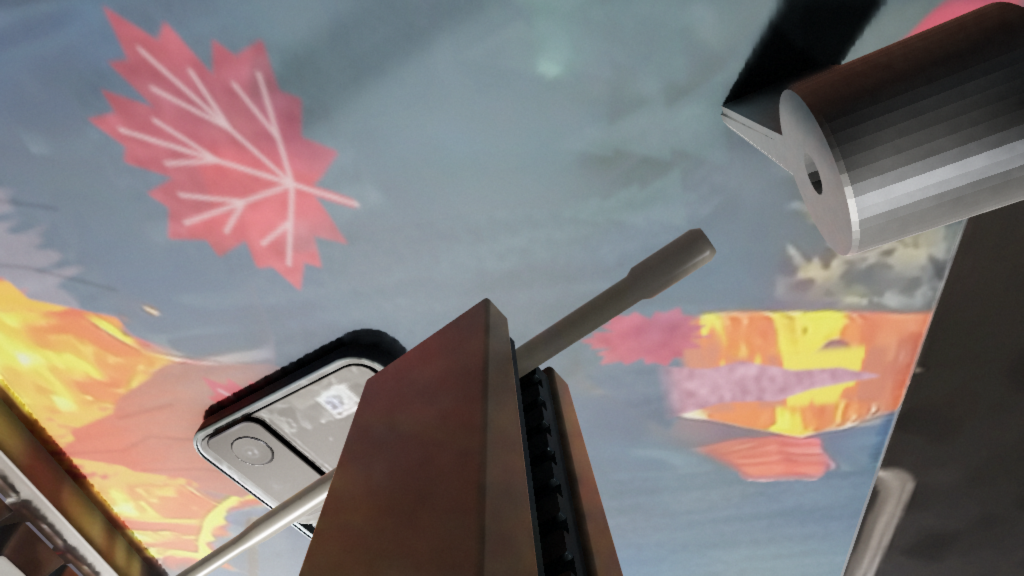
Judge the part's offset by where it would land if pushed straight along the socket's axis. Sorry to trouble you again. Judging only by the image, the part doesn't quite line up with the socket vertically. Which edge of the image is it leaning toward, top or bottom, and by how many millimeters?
Bottom, 3 mm
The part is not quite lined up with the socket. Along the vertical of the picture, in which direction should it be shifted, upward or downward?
Upward
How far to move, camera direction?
2 mm away from the camera.
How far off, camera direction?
2 mm too close to the camera.
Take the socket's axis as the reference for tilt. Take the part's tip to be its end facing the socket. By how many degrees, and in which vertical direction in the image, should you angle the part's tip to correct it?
14.1° down
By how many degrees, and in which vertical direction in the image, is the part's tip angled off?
14.1° up
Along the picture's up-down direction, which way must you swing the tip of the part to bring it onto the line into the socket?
Downward
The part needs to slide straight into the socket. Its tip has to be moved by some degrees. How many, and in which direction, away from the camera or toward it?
1.8 degrees, toward the camera.
